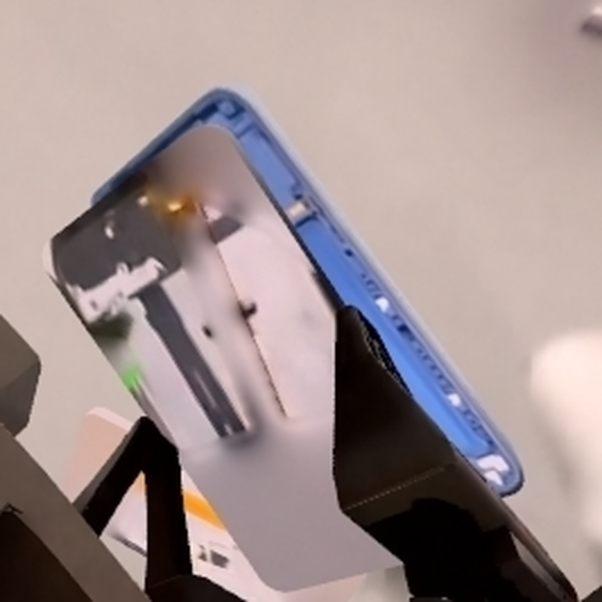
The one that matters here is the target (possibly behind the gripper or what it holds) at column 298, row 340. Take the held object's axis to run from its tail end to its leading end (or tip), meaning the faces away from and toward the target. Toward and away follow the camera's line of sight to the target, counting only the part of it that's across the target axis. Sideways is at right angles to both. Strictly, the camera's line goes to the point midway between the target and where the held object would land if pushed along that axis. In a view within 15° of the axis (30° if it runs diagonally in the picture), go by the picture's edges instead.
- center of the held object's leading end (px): (257, 385)
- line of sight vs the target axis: 34 degrees
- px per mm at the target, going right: 2.8
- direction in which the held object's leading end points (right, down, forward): [0.22, -0.31, 0.92]
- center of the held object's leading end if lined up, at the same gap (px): (267, 395)
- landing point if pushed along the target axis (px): (290, 331)
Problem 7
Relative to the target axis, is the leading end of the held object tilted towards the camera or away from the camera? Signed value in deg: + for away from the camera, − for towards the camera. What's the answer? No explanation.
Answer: 10
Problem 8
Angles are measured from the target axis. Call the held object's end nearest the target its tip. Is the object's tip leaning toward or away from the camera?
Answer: It's leaning away from the camera.
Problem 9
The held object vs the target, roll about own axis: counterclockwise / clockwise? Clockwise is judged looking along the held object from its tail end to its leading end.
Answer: clockwise
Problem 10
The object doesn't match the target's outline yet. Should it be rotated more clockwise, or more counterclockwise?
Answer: It should be rotated more counterclockwise.
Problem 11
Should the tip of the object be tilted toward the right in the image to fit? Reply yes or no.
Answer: yes
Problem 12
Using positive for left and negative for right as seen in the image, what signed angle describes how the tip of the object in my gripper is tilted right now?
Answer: 4°
